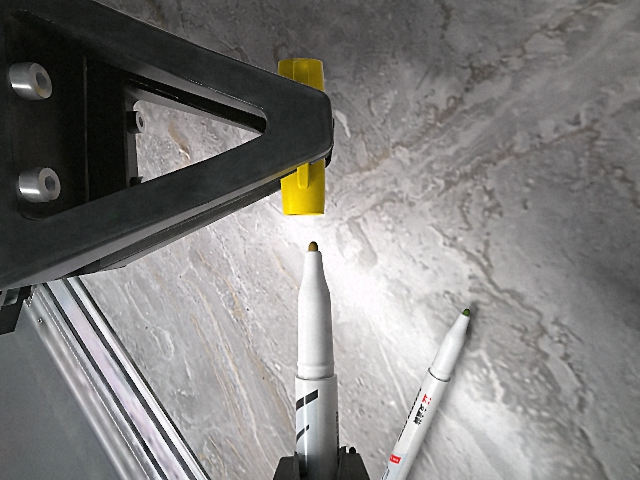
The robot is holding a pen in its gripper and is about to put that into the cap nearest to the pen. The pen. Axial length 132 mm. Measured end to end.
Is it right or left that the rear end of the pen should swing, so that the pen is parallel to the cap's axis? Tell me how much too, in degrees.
0°

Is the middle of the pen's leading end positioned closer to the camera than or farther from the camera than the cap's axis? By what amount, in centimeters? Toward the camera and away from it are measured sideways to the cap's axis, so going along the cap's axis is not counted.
Hard to tell from this view: probably between 1.6 cm closer and 0.9 cm farther. A closer look or another angle would help.

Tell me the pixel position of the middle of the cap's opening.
x=303, y=214

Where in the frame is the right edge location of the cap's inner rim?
x=321, y=214

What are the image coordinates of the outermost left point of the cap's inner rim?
x=285, y=215

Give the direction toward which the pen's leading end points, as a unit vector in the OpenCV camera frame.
[-0.03, -0.99, 0.14]

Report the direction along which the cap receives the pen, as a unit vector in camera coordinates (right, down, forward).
[-0.02, -1.00, -0.02]

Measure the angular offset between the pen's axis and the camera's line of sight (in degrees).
82

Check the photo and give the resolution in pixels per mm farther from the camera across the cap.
0.2

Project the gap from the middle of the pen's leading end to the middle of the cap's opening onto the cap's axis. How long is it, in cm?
0.7 cm

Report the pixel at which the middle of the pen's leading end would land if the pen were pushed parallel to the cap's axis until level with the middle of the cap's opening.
x=312, y=213
